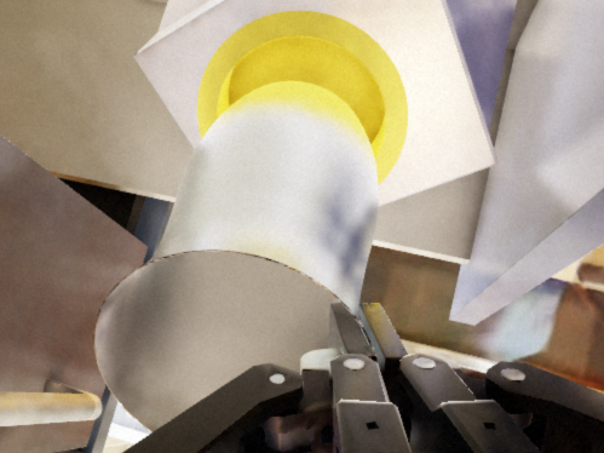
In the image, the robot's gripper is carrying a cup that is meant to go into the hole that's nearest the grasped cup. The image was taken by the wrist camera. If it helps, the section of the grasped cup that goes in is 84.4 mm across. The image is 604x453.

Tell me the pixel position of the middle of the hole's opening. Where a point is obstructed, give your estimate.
(299, 125)

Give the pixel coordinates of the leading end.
(291, 159)

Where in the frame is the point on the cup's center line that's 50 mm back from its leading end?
(279, 201)

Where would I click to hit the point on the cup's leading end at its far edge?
(272, 223)

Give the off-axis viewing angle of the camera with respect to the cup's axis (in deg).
22°

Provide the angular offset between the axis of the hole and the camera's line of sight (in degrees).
25°

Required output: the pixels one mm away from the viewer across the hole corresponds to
1.9

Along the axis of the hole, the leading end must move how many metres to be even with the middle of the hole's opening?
0.006 m

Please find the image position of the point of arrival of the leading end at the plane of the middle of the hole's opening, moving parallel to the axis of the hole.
(293, 153)

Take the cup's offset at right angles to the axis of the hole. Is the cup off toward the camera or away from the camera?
away from the camera

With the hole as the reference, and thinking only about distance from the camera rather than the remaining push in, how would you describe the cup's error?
Further from the camera than the target

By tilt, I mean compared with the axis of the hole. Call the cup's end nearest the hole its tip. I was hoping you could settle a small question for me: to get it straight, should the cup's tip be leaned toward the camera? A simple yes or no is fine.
Yes
